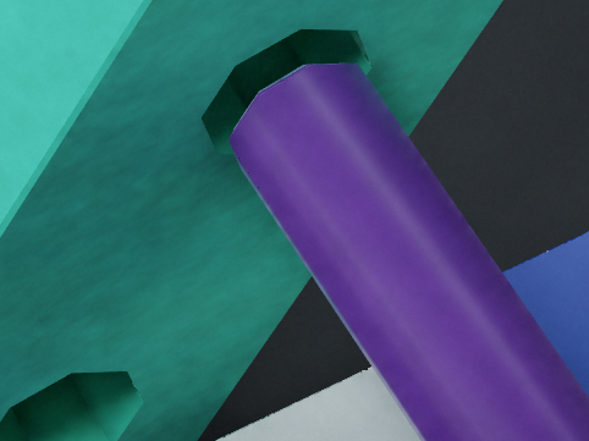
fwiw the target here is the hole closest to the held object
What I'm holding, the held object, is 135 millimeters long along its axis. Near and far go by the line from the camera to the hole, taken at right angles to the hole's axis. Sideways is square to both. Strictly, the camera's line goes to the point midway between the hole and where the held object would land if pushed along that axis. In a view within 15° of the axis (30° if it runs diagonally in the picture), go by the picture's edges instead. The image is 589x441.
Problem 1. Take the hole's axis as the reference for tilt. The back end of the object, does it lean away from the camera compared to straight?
Yes
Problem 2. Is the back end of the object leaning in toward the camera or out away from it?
away
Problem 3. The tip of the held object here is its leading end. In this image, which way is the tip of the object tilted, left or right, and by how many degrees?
Left, 2 degrees
